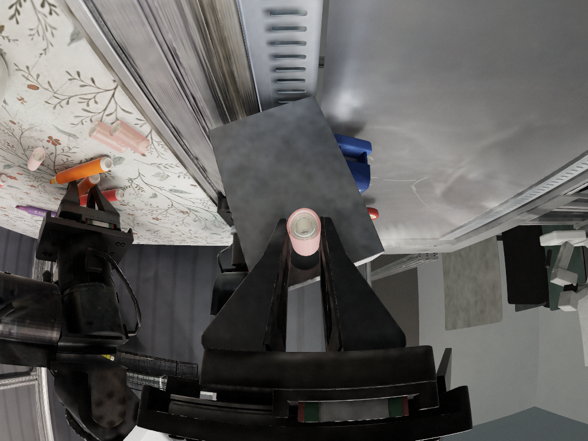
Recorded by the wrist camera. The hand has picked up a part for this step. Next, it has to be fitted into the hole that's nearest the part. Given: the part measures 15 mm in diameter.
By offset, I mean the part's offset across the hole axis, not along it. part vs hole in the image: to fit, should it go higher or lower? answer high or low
low
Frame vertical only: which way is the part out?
Toward the top
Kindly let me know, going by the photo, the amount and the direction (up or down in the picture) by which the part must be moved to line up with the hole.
Down, 5.6 mm
